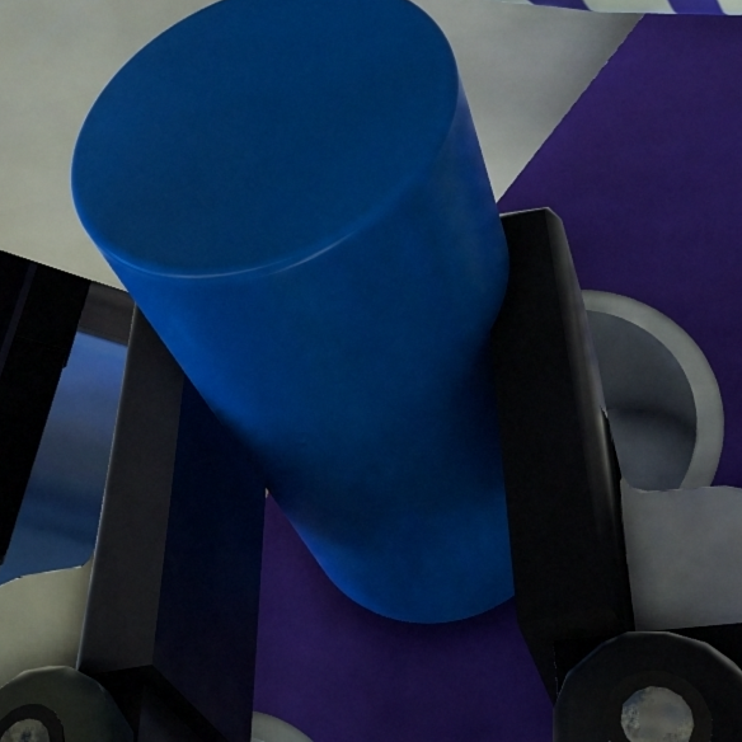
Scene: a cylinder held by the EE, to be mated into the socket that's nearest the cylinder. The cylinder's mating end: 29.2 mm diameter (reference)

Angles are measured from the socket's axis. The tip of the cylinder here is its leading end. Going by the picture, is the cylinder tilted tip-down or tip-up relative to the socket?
tip-down
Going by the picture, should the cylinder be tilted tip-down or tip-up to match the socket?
tip-up
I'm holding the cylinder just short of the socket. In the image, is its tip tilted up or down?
Down
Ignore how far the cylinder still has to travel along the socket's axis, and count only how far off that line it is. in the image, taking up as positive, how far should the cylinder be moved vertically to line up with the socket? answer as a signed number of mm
+6.7 mm
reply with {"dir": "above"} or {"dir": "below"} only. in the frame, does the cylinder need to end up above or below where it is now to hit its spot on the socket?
{"dir": "above"}
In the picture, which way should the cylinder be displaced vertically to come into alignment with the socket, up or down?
Up
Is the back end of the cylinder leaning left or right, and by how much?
Right, 9°
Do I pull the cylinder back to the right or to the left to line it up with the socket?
right
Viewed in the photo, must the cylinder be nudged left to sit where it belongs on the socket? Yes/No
No
